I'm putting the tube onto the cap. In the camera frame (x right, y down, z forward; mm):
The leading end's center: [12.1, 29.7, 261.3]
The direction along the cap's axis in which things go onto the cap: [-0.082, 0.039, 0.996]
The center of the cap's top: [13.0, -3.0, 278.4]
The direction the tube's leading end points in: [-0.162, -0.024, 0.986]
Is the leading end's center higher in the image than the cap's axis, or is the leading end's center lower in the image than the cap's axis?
lower
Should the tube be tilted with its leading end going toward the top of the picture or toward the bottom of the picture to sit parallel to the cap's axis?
down
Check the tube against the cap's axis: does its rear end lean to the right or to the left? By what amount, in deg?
5° right
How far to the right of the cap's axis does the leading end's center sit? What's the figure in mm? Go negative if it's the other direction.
-2.1
